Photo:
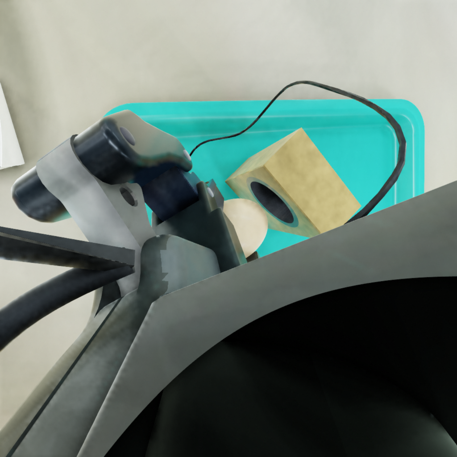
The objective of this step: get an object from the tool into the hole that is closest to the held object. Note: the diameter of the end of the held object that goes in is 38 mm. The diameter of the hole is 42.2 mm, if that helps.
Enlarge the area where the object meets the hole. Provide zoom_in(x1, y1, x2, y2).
zoom_in(220, 140, 320, 240)
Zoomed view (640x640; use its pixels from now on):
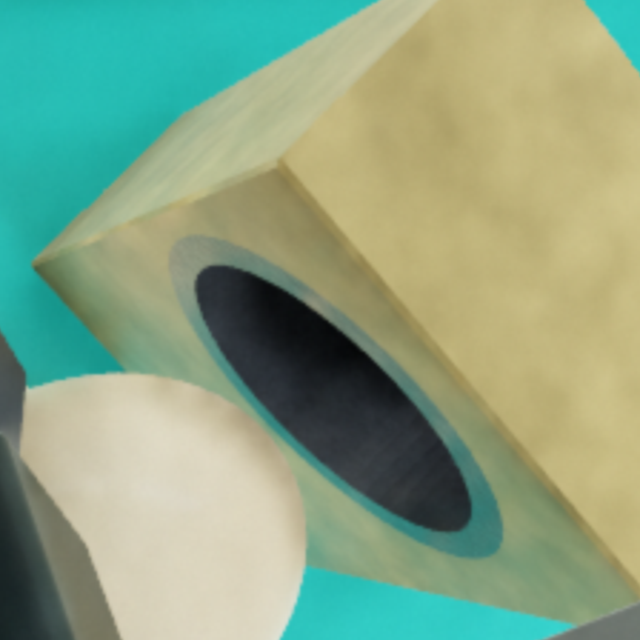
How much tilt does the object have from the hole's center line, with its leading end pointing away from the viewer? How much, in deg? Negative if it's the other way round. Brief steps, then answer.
If it were straight, the object would be seen about 75° from end-on
It's seen about 78° from end-on
Its rear end leans 78 - 75 = 3° away from the viewer, so its leading end points toward the viewer
Final answer: -3
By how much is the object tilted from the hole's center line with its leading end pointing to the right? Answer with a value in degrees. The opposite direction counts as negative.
14
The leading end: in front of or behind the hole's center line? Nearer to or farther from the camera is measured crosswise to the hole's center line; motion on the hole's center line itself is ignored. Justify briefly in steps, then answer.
Leading end at [280, 457], hole at [328, 402]
Gap along the axis ≈ 10.8 mm
Pushed straight in, it lands at [348, 388]
Its miss has a component of 23.7 px toward the viewer
Scale that way ≈ 2.73 px/mm
Offset = 23.7 / 2.73 = 8.7 mm
Final answer: in front
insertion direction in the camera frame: [0.70, -0.71, 0.11]
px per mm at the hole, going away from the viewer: 2.6
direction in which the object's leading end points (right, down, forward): [0.86, -0.51, 0.05]
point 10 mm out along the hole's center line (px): [268, 462]
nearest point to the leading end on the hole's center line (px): [264, 467]
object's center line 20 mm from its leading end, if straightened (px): [154, 586]
